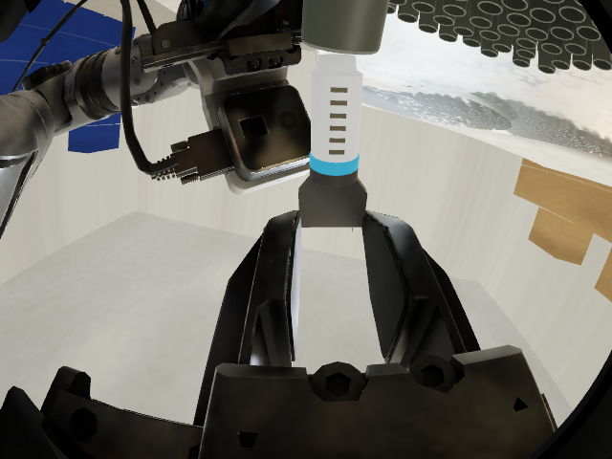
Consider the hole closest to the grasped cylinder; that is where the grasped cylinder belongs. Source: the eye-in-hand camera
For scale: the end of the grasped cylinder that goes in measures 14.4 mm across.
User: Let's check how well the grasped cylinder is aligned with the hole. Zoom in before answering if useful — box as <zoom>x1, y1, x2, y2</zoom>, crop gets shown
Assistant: <zoom>250, 10, 450, 210</zoom>
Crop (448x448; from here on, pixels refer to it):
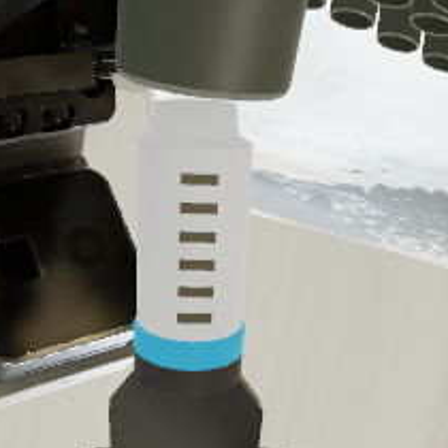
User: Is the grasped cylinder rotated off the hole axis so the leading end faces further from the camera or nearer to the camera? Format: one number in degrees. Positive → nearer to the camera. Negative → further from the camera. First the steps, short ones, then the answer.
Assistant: Leading end at [195, 101]
50 mm back along its center line: [184, 437]
If it were straight, that would be at [158, 401]
The difference has a component of 37.0 px nearer to the camera
At about 4.23 px/mm, that's 37.0 / 4.23 = 8.7 mm
Its back end leans asin(8.7 / 50) = 10° that way, so its leading end points further from the camera
Final answer: -10
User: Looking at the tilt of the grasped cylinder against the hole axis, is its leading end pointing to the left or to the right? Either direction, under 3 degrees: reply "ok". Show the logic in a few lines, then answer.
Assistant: Leading end at [195, 101]
50 mm back along its center line: [184, 437]
If it were straight, that would be at [158, 401]
The difference has a component of 29.4 px to the right
At about 6.23 px/mm, that's 29.4 / 6.23 = 4.7 mm
Its back end leans asin(4.7 / 50) = 5° that way, so its leading end points to the left
Final answer: Left
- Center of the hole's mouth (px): [202, 78]
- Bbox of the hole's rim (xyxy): [125, 62, 279, 99]
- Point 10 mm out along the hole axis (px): [193, 152]
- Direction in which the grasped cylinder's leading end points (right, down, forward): [-0.01, -0.78, -0.63]
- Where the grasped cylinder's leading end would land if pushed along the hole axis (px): [198, 77]
